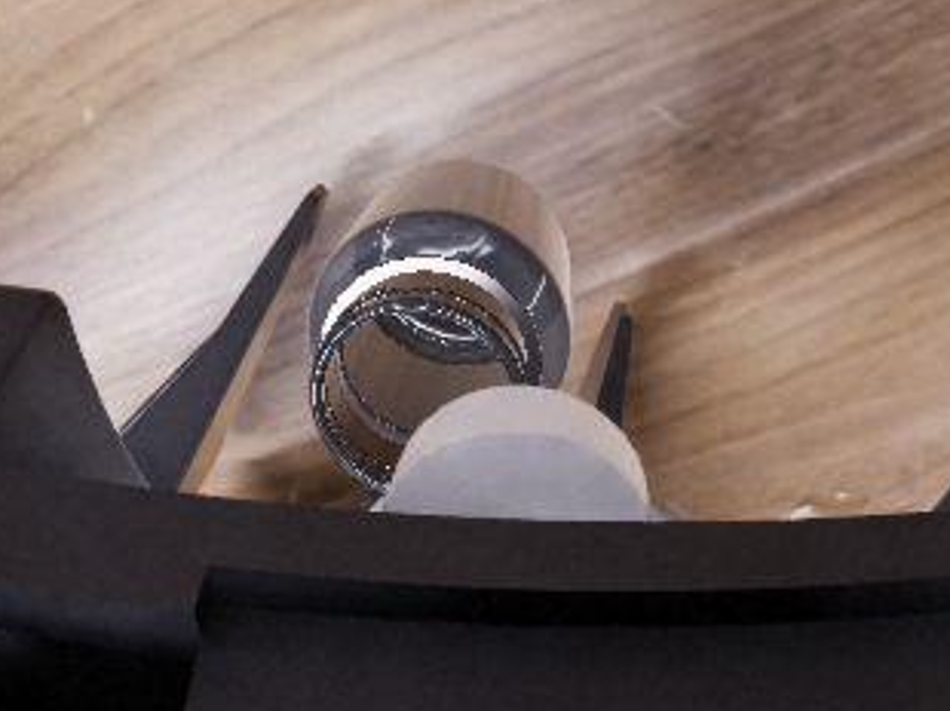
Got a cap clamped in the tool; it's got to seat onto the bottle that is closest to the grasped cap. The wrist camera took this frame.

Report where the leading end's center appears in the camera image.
(520, 502)

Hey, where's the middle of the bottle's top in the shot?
(416, 404)

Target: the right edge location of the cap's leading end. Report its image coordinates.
(644, 522)

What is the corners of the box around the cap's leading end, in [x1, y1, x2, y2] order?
[394, 385, 647, 609]

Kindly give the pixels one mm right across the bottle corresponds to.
6.7

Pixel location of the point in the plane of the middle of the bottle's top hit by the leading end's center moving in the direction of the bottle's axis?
(521, 481)

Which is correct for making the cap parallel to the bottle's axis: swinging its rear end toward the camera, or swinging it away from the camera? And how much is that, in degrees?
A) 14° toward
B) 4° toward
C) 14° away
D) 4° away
D

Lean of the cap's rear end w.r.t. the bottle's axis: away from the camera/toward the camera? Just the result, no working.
toward

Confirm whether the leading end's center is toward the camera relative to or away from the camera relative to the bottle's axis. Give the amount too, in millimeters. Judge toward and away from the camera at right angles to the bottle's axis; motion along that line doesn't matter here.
9.7 mm away

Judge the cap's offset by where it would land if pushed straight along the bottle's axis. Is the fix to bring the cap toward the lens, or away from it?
Toward the lens, 9.7 mm.
